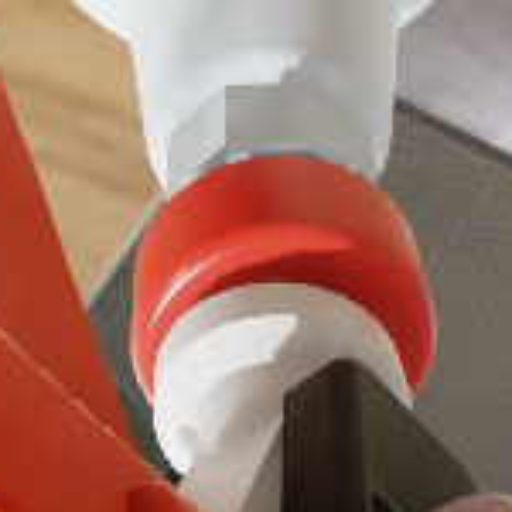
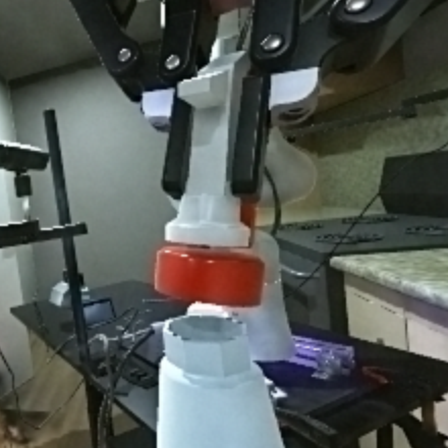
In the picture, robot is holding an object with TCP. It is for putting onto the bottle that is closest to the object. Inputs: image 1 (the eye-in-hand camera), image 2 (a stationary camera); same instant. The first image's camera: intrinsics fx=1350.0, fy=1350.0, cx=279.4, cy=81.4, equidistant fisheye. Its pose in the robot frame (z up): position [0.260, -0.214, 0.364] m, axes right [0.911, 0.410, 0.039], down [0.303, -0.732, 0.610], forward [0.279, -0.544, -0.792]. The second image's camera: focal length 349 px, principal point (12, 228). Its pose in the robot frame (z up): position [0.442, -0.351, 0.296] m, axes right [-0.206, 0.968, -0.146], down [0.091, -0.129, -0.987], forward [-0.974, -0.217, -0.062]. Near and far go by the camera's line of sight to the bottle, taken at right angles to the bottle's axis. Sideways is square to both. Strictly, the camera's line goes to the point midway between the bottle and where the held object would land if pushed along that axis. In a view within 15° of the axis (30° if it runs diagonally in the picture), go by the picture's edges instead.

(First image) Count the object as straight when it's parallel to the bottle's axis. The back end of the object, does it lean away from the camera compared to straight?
No
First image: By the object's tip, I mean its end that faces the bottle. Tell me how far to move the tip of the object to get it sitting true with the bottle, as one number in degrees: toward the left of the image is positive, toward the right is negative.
-2.1°
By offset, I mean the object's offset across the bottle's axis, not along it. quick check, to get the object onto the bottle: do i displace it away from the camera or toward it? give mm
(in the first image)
away from the camera, 1.9 mm
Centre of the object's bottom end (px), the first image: (277, 279)
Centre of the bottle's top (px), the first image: (273, 222)
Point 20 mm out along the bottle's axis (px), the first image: (279, 344)
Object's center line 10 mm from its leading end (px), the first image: (283, 330)
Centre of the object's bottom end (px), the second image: (204, 294)
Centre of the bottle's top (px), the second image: (203, 327)
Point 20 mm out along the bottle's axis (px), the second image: (197, 271)
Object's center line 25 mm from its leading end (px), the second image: (210, 223)
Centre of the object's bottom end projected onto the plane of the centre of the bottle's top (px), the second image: (208, 326)
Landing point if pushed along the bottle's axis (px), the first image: (273, 210)
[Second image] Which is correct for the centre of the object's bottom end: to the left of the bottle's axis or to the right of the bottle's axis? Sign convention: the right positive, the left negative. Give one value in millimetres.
1.5
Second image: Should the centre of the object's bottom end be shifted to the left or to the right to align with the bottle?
Left
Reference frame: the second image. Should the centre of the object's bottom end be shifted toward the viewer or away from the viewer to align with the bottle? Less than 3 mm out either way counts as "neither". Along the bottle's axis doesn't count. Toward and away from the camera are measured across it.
neither
